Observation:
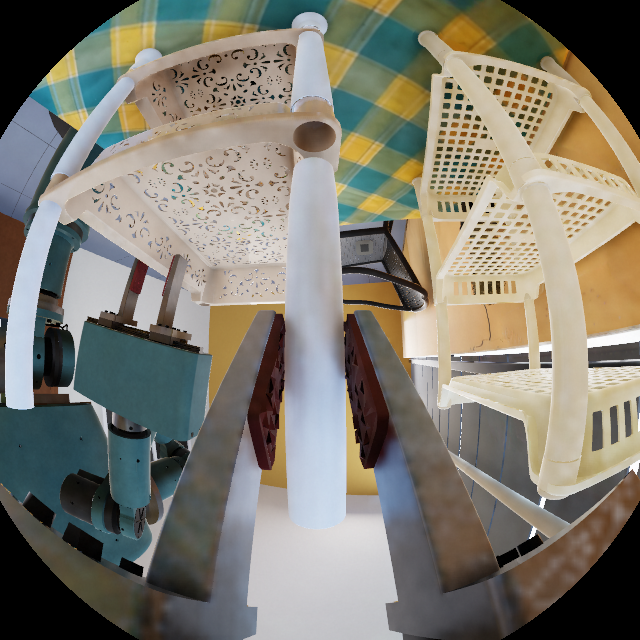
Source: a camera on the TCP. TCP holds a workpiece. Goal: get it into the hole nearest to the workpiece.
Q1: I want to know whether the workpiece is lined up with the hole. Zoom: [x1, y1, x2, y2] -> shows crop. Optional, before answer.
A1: [130, 100, 400, 370]
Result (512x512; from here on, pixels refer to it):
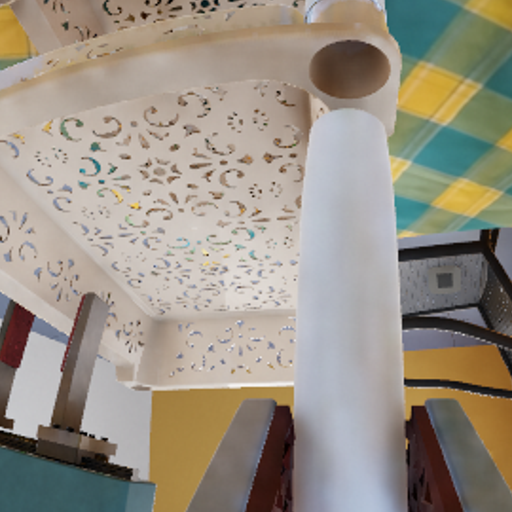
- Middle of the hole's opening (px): (349, 70)
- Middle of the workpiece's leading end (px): (347, 133)
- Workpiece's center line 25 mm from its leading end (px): (348, 233)
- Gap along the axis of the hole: 10.2 mm
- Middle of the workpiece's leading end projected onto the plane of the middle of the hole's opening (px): (347, 100)
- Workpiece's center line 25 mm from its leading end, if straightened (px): (349, 234)

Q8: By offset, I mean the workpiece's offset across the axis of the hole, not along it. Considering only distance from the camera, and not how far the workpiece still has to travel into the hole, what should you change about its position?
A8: Move it closer to the camera

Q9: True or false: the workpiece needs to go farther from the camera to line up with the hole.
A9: False

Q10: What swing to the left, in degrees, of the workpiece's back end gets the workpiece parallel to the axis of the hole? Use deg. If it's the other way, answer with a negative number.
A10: -0.4
